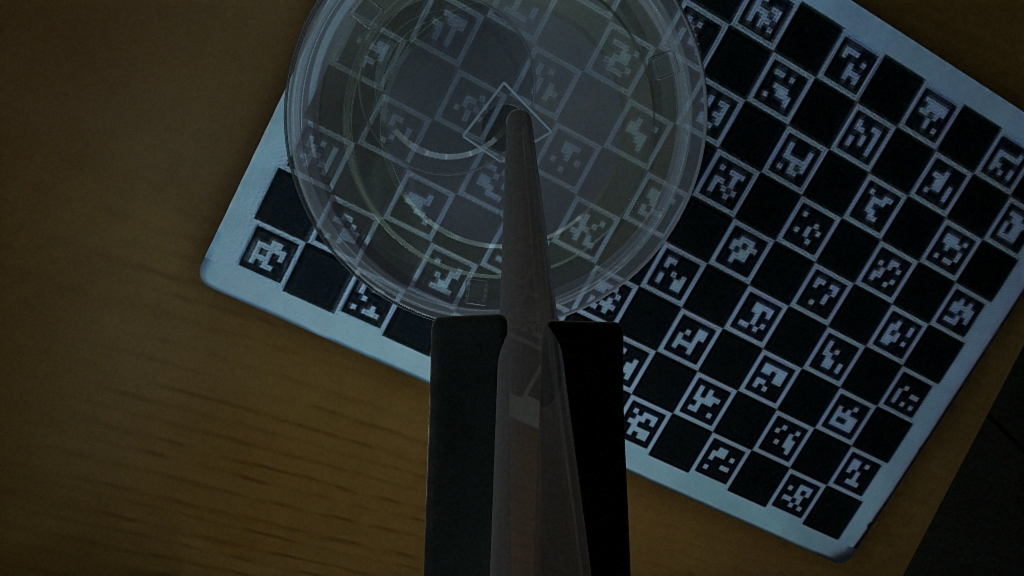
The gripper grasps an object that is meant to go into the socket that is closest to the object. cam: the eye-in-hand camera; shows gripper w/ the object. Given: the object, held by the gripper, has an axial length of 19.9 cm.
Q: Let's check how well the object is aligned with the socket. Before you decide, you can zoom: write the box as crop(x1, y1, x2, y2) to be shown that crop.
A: crop(440, 50, 590, 200)
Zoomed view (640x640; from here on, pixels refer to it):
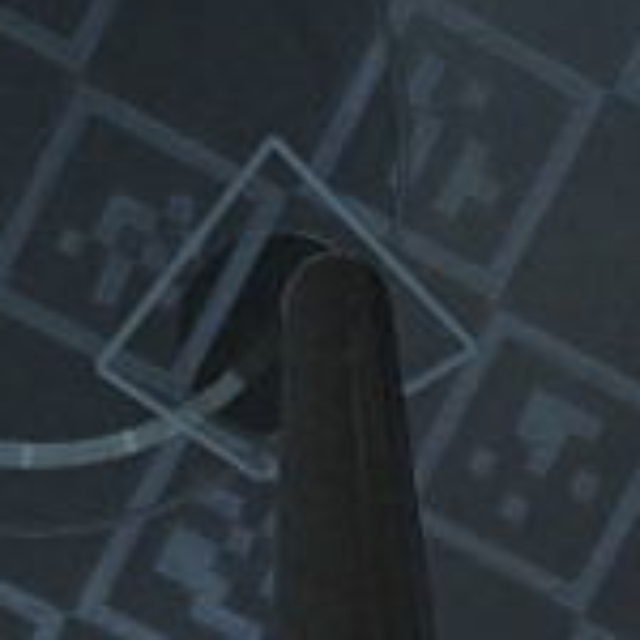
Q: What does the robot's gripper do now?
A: Tilt the object's tail end 9° to the right, pivoting on its leading end. Move the object 2 mm to the left. Then slide it straight in.
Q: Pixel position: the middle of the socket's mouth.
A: (297, 314)
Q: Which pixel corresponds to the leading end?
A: (337, 306)
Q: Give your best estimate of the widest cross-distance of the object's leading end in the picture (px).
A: 112
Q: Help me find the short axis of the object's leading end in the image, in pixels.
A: 110
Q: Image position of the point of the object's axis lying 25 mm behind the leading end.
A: (341, 381)
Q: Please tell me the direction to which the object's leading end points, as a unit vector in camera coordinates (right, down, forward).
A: [0.00, -0.31, 0.95]
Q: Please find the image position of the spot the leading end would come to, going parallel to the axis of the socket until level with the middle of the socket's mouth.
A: (331, 301)
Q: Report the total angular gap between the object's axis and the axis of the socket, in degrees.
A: 9
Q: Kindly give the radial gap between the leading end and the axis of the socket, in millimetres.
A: 2
